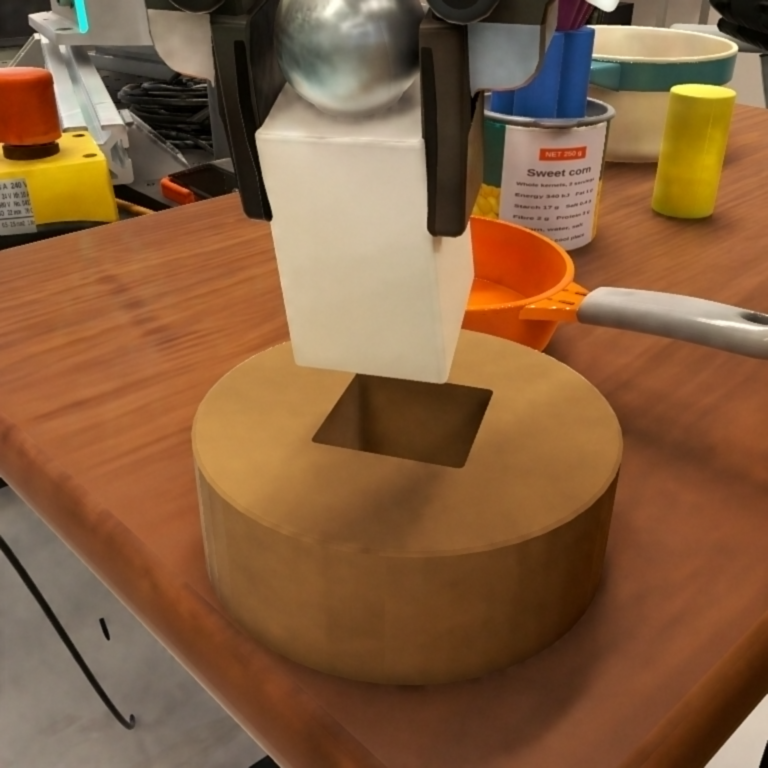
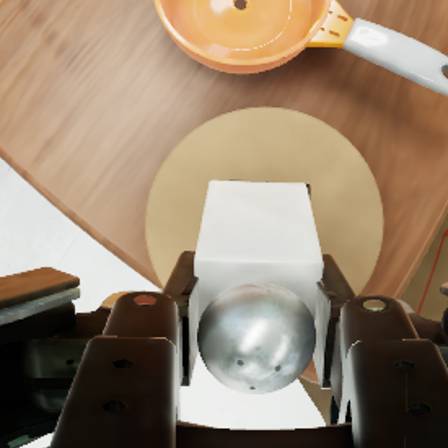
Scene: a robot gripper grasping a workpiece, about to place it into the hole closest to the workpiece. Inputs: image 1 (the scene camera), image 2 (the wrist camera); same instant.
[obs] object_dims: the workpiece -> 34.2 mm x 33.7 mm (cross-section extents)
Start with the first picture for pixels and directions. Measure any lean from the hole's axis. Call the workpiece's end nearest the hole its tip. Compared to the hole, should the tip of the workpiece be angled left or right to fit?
Left.
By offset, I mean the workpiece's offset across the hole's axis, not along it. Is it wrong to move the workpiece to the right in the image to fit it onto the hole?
No
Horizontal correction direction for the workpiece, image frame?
right
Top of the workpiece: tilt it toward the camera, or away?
Away
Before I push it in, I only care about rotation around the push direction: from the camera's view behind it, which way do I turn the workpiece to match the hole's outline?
Clockwise
